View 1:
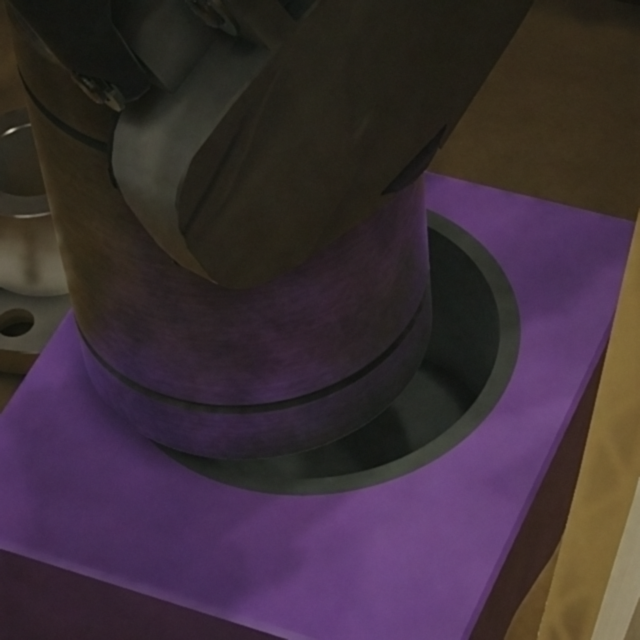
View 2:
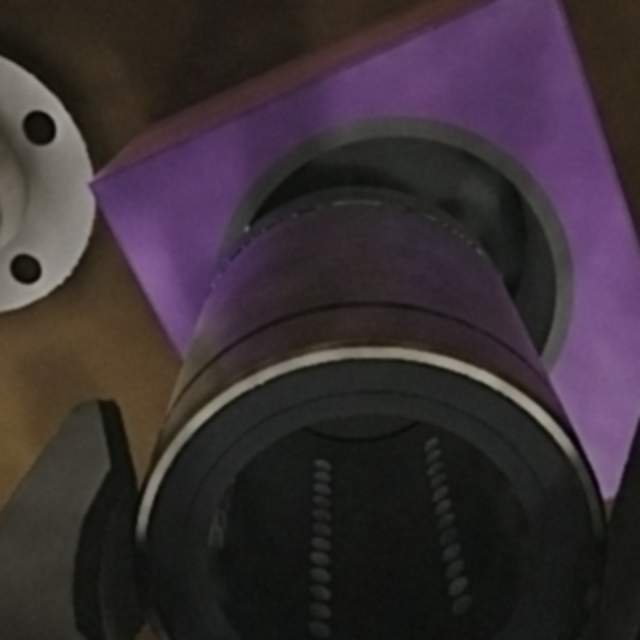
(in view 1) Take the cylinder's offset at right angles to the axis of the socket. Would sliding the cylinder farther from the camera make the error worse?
Yes

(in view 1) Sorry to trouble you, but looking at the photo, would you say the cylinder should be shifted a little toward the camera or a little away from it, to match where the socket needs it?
toward

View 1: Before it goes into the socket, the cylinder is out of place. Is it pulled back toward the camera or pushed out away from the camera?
Pushed out

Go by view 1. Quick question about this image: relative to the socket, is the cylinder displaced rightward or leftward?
It's displaced leftward.
